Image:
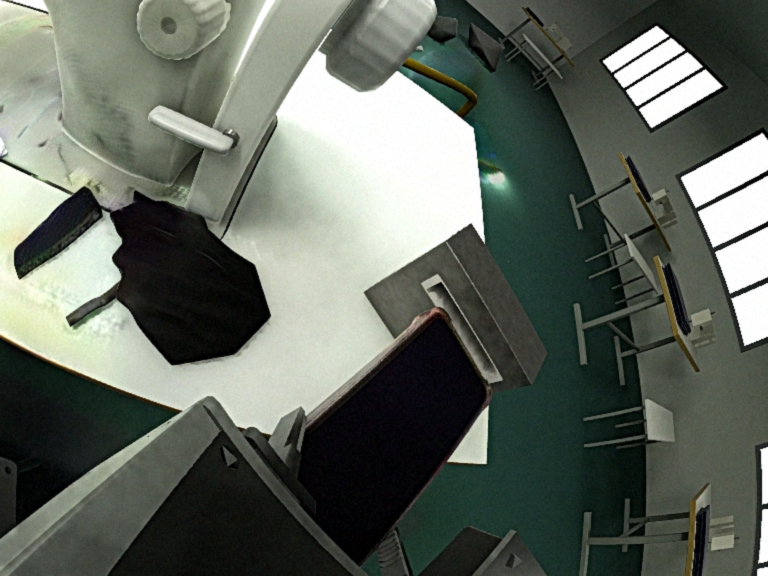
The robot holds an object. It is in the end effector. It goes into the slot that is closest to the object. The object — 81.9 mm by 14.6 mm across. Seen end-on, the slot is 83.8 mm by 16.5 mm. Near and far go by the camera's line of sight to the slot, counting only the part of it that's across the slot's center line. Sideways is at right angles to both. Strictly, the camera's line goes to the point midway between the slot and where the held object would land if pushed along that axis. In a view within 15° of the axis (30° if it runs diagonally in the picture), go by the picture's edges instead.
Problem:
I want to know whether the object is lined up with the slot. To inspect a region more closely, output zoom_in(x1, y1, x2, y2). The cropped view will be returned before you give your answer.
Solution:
zoom_in(180, 170, 560, 550)
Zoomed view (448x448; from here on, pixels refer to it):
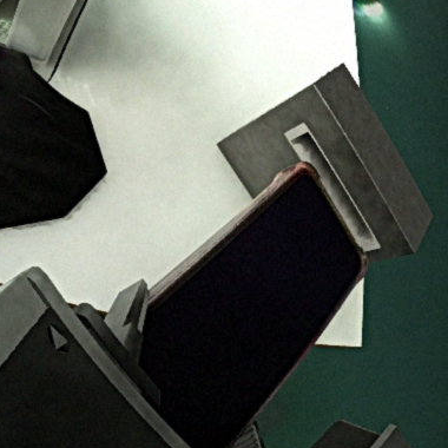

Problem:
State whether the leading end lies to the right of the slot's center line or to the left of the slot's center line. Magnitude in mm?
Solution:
Right, 8.7 mm

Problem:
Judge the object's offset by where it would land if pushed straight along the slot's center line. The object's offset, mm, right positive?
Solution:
8.7 mm

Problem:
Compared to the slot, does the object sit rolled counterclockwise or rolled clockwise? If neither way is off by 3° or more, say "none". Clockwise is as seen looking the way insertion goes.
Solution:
none

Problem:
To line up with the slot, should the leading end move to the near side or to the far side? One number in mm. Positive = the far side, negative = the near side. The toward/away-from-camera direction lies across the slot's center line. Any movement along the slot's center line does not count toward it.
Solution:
-2.0

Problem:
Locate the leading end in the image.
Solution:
(333, 214)

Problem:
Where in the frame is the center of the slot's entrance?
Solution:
(334, 191)

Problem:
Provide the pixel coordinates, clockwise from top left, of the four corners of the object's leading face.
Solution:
(295, 168), (312, 161), (369, 257), (351, 260)

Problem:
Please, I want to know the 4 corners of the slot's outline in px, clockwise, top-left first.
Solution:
(290, 140), (308, 131), (375, 240), (356, 245)

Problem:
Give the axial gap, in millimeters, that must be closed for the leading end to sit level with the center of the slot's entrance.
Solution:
13.8 mm

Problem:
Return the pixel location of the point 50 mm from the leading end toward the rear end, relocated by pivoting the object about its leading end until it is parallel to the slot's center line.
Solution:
(290, 265)

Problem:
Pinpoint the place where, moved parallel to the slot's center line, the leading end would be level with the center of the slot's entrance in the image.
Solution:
(343, 202)

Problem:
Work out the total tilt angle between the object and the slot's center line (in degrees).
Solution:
0°
